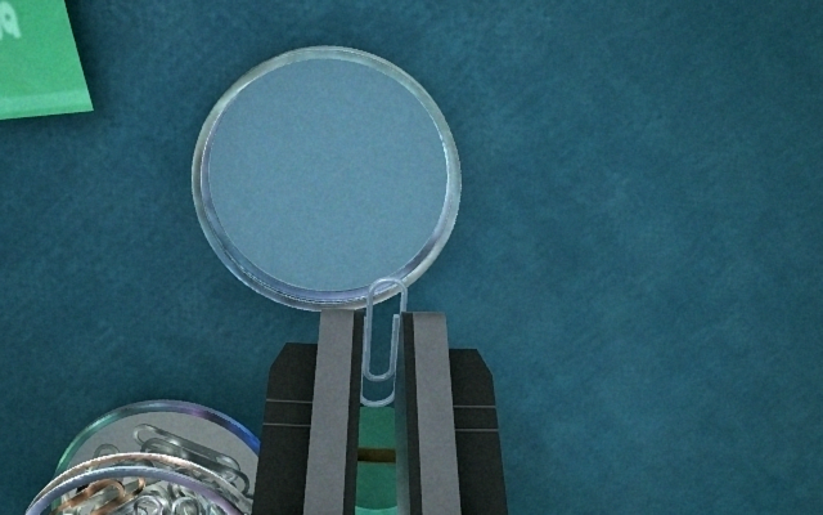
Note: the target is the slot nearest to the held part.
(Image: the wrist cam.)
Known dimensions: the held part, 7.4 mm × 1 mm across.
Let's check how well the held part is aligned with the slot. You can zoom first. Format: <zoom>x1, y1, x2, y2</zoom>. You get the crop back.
<zoom>190, 135, 570, 515</zoom>
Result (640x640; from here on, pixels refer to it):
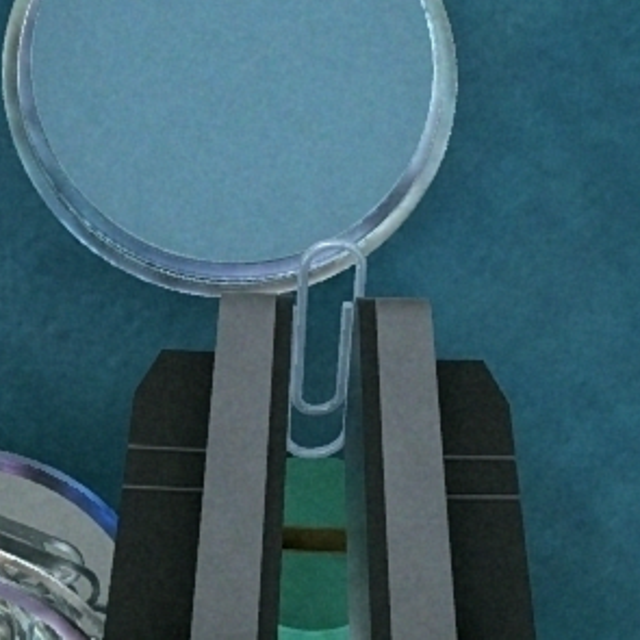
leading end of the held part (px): (314, 456)
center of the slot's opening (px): (313, 539)
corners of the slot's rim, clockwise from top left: (274, 527), (352, 530), (351, 552), (273, 548)
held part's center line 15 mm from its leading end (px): (322, 345)
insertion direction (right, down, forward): [-0.07, 0.63, 0.77]
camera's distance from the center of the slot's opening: 19.5 cm
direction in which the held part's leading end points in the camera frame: [-0.07, 0.80, 0.60]
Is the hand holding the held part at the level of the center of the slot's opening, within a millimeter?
no
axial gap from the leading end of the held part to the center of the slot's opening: 28 mm
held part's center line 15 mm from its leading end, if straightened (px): (321, 375)
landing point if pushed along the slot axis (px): (304, 580)
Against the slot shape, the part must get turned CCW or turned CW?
CW
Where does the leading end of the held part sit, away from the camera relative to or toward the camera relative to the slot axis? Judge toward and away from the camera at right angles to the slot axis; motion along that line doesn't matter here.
toward
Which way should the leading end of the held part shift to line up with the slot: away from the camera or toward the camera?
away
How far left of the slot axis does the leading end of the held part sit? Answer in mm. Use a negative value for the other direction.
1
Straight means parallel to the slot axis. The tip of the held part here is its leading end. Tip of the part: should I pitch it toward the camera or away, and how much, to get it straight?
Away, 14°
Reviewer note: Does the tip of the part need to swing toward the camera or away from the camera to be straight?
The tip needs to swing 14° away from the camera.
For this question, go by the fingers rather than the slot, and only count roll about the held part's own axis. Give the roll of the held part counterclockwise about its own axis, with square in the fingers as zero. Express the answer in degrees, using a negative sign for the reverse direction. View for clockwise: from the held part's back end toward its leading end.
9
